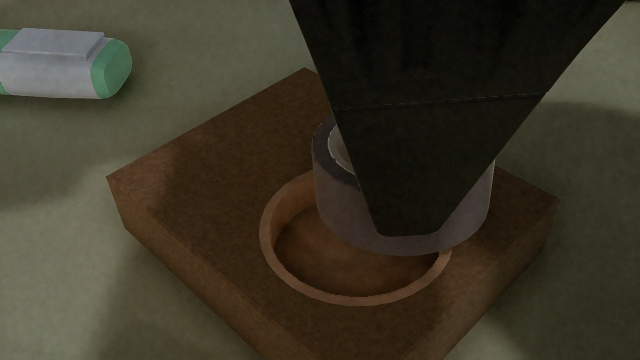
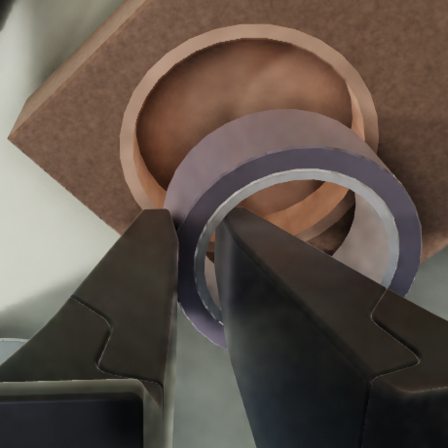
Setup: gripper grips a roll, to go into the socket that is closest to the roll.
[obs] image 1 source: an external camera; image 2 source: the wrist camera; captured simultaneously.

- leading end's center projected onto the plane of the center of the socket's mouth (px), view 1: (400, 209)
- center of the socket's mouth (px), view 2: (246, 149)
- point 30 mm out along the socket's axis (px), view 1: (358, 111)
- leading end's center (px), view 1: (401, 197)

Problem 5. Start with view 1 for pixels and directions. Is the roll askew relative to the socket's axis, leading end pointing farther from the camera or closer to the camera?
closer

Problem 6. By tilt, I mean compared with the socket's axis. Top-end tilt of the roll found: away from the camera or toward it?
The top end is tilted 5.0° away from the camera.
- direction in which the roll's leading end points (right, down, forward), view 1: [0.07, 0.80, 0.60]
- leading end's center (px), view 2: (274, 213)

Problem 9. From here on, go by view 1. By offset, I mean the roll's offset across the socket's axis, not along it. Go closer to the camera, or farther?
Closer.

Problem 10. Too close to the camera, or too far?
Too far.

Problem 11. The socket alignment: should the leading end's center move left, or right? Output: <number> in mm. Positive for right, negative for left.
-9.3

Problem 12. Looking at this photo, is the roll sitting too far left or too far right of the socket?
It's sitting too far right.
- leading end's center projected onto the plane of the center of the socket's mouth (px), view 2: (271, 202)
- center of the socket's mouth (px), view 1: (355, 225)
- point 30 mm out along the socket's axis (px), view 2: (267, 252)
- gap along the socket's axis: 3.6 mm
